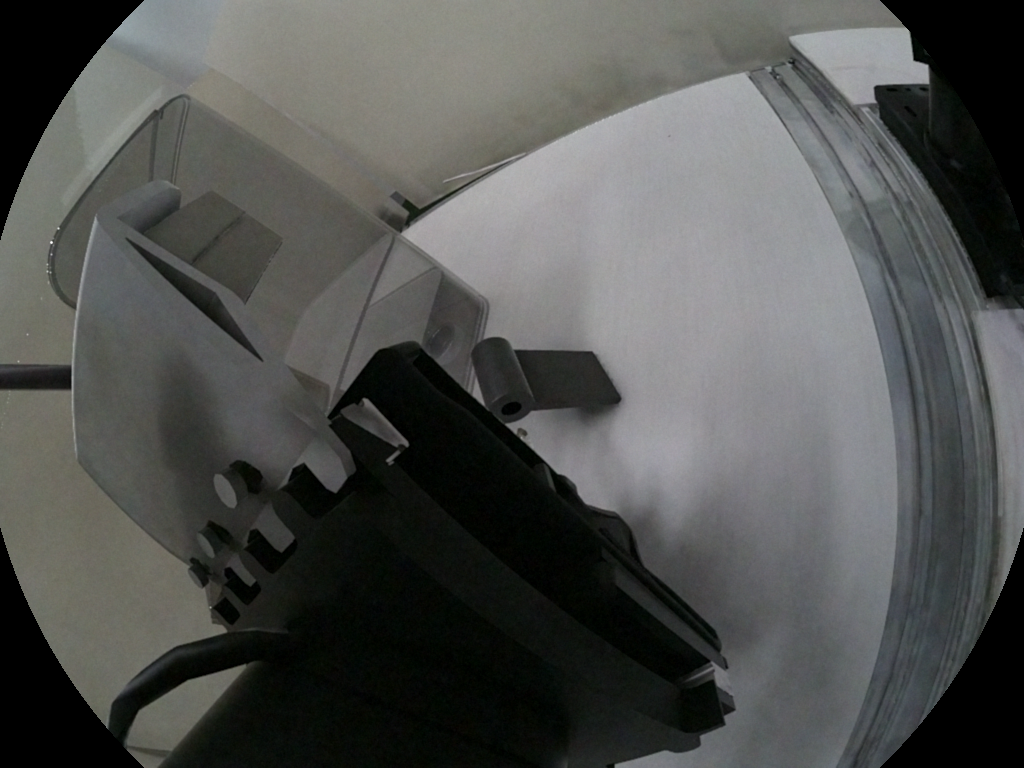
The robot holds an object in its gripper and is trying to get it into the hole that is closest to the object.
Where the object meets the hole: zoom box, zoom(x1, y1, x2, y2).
zoom(470, 360, 570, 460)
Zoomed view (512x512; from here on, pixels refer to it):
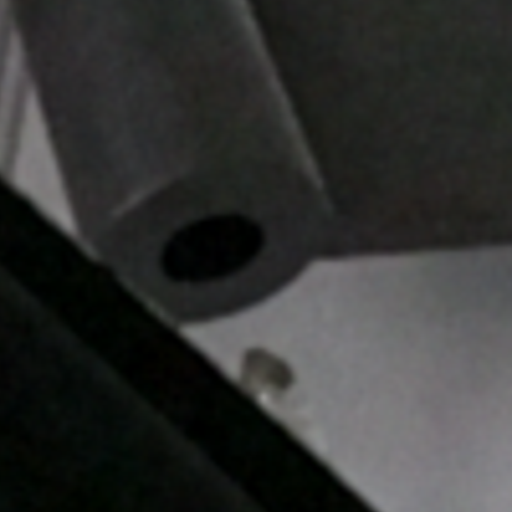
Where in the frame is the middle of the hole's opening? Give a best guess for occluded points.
[212, 249]
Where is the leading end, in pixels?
[253, 352]
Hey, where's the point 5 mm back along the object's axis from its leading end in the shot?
[266, 389]
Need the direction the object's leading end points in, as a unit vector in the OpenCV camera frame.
[-0.26, -0.62, 0.74]
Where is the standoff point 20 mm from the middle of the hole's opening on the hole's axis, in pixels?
[270, 412]
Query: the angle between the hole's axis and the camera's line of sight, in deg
53
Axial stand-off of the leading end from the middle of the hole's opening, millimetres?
8.1 mm
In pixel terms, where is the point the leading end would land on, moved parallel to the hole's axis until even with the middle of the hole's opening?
[230, 290]
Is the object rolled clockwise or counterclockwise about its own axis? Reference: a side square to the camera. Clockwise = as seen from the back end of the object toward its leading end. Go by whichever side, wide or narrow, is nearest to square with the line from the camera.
clockwise
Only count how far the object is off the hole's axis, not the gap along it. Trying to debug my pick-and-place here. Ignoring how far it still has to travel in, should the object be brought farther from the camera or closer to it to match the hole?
Closer
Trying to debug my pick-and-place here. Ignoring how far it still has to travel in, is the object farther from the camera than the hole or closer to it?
Farther
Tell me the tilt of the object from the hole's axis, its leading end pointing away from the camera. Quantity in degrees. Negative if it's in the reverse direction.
7
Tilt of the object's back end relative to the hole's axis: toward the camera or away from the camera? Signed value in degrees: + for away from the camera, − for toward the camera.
-7
